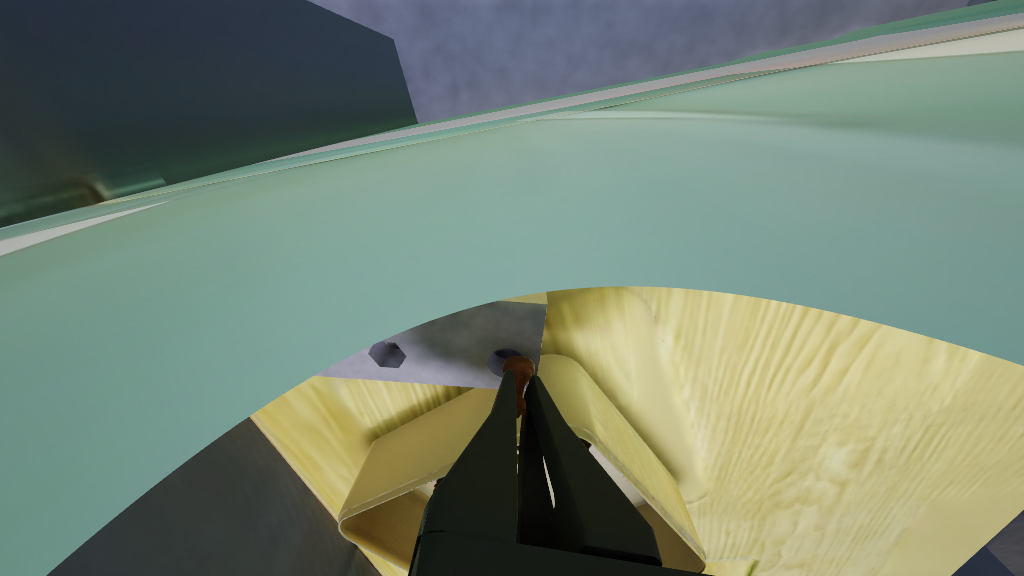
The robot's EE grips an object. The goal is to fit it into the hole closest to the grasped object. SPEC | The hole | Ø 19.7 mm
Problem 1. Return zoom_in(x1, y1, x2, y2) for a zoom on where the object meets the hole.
zoom_in(460, 280, 580, 400)
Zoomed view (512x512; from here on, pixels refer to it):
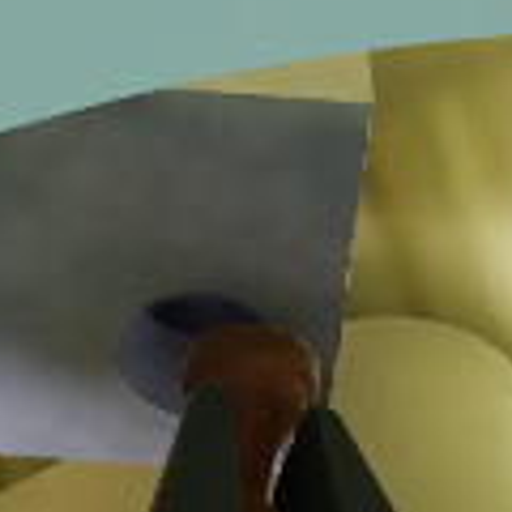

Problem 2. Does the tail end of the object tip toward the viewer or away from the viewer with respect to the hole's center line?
Away

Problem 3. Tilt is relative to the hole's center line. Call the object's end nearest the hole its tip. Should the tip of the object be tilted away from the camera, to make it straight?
Yes

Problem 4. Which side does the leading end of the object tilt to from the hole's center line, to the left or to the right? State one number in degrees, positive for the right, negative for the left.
3

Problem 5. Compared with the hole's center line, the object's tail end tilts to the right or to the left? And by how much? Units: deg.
Left, 3 degrees

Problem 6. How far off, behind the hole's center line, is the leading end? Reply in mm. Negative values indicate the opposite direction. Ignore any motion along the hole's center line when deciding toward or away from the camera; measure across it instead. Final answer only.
-4

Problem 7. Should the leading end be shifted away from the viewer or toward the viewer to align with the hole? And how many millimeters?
Away, 4 mm

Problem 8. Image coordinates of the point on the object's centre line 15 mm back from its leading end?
(241, 482)

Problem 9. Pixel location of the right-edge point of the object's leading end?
(319, 369)

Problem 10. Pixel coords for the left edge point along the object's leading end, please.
(183, 357)

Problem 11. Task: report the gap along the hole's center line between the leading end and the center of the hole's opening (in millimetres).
5 mm

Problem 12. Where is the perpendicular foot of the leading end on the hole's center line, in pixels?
(197, 387)

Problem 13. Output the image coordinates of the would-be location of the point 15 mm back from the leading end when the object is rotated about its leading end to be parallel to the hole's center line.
(249, 464)

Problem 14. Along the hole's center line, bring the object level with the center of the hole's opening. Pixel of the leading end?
(251, 334)

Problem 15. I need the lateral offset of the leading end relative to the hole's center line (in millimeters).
7 mm
